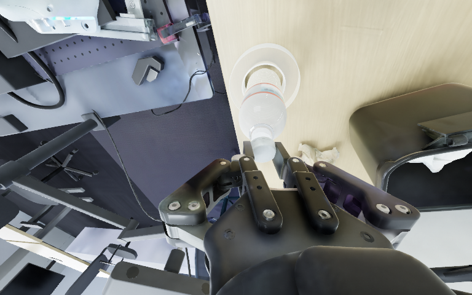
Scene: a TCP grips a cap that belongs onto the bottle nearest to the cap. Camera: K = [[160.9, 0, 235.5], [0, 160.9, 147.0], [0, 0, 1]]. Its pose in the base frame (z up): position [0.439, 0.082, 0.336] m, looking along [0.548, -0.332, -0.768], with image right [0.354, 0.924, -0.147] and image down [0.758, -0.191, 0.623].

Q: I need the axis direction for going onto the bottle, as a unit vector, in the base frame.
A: [0.00, 0.00, -1.00]
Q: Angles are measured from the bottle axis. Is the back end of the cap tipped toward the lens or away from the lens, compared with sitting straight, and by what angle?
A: Away from the lens, 6°
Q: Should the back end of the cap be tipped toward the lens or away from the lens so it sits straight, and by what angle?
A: Toward the lens, 6°
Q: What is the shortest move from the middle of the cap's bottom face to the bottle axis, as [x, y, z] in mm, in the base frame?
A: [-1.7, -0.6, 0.0]
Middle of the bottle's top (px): (261, 140)
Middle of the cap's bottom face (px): (261, 146)
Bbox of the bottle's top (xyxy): [251, 132, 271, 148]
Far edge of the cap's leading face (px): (261, 155)
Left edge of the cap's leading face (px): (248, 147)
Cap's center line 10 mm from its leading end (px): (262, 153)
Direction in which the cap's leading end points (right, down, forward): [0.01, -0.70, 0.72]
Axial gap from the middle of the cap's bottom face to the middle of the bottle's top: 0.009 m
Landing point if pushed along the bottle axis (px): (262, 141)
